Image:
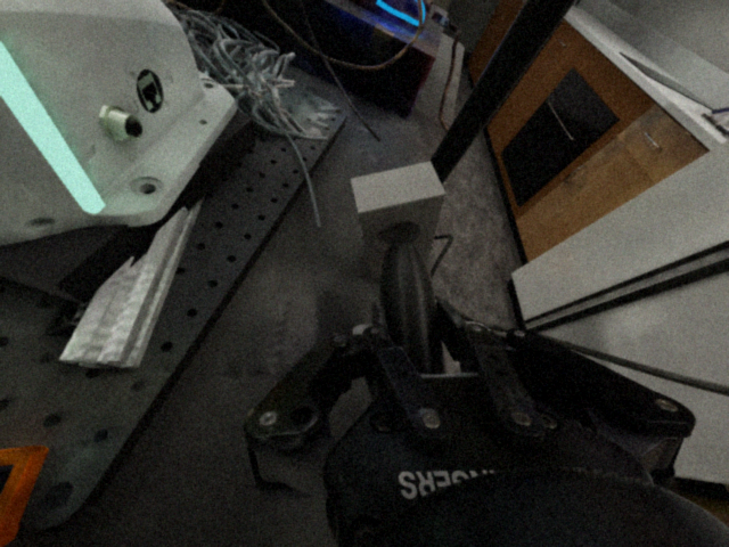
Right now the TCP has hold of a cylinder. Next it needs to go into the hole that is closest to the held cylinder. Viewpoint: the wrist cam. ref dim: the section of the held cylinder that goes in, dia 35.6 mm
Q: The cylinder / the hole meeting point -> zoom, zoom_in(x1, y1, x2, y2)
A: zoom_in(320, 210, 540, 430)
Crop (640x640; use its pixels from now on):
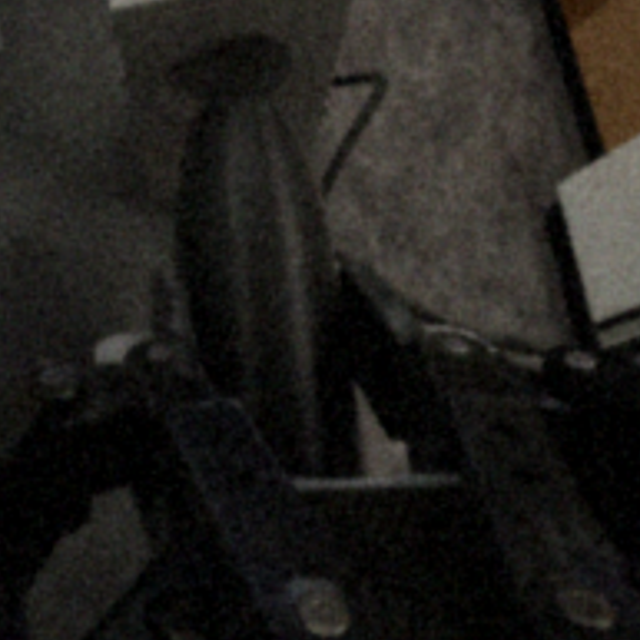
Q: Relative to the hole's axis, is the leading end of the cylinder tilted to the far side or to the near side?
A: Near side
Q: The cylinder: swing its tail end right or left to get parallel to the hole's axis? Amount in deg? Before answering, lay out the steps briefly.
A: Leading end at (237, 115)
50 mm back along its center line: (257, 304)
If it were straight, that would be at (292, 293)
The difference has a component of 37.5 px left
At about 4.32 px/mm, that's 37.5 / 4.32 = 8.7 mm
Its tail end leans asin(8.7 / 50) = 10° that way, so its leading end points right
Answer: 10° right
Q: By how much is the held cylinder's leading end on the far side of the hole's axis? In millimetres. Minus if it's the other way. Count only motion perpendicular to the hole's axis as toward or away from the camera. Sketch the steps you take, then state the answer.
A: Leading end at (237, 115), hole at (226, 79)
Gap along the axis ≈ 11.8 mm
Pushed straight in, it lands at (226, 79)
Its miss has a component of 0.1 px to the near side
Scale that way ≈ 2.06 px/mm
Offset = 0.1 / 2.06 = 0.0 mm
Answer: 0.0
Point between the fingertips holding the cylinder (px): (255, 305)
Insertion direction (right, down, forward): [-0.19, -0.87, 0.46]
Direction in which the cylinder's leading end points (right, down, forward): [-0.04, -0.93, 0.36]
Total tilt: 11°
